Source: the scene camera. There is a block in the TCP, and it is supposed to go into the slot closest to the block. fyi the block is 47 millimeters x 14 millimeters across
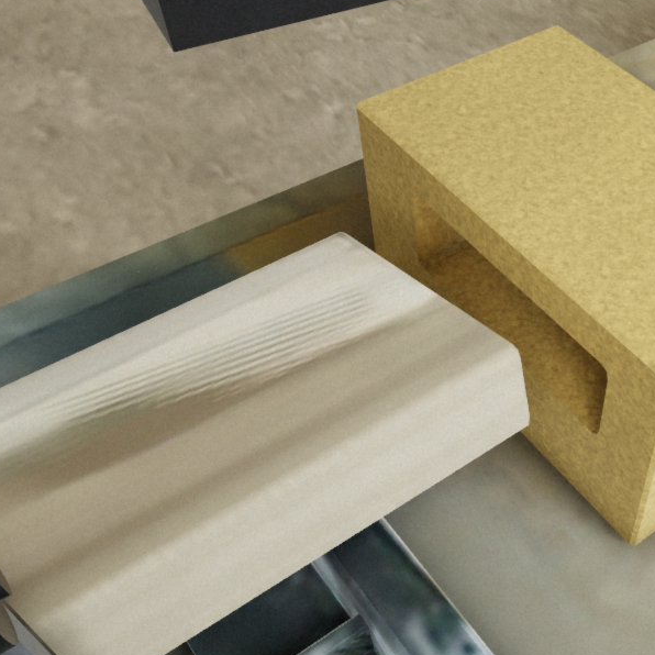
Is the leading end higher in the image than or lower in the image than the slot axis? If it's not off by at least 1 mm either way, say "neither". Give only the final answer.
higher
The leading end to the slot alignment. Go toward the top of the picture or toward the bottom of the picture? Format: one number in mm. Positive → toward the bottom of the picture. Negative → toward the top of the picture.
+4
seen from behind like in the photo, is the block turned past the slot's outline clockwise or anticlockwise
anticlockwise
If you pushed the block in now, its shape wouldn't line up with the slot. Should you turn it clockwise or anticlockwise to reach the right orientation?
Turn it clockwise.
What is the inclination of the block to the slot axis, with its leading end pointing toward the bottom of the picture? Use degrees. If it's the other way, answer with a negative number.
0
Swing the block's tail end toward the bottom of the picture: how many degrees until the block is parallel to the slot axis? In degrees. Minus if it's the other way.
0
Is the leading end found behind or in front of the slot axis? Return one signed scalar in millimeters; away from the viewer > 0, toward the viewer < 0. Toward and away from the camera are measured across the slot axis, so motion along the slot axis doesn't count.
-5
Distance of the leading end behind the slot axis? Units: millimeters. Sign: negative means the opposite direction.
-5
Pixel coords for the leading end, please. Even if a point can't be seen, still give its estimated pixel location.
(429, 319)
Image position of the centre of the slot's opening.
(502, 310)
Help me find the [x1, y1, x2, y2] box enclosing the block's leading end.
[340, 227, 533, 427]
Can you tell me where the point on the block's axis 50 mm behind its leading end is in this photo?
(103, 493)
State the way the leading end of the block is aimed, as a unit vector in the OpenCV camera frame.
[0.77, -0.48, 0.42]
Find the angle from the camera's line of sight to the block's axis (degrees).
68 deg
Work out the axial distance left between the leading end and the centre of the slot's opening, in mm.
14 mm
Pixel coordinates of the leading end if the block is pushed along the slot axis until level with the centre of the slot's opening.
(501, 281)
